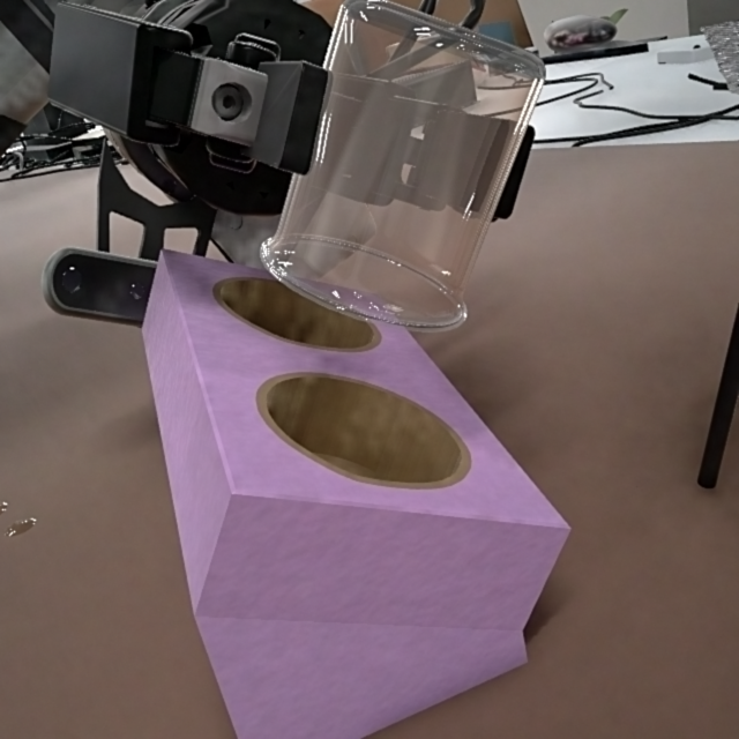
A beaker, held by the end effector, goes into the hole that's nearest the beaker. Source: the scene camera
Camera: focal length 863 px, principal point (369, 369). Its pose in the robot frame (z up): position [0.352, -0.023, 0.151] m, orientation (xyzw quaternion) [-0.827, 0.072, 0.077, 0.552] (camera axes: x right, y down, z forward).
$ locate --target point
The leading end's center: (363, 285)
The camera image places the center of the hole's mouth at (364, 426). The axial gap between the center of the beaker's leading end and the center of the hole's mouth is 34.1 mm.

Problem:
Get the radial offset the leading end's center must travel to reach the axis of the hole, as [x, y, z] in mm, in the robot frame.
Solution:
[9.9, -0.4, -5.7]

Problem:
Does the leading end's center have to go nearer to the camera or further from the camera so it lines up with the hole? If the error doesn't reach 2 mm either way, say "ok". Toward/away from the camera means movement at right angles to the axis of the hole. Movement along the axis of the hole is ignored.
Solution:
ok

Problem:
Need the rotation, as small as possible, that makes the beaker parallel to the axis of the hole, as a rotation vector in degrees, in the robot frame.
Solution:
[-2, 0, 1]

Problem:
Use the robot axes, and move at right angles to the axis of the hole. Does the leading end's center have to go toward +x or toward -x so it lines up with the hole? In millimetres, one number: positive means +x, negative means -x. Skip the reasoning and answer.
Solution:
9.9

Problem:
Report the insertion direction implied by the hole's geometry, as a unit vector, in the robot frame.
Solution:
[-0.50, 0.00, -0.87]

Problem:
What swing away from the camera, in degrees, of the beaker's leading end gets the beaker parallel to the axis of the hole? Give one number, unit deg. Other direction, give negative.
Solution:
-2.1

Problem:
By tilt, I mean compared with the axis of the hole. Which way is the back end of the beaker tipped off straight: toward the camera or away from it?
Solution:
The back end is tipped toward the camera.

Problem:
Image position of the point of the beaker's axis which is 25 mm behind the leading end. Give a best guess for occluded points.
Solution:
(397, 181)

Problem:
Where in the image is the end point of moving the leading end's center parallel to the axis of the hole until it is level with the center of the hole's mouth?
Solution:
(320, 413)
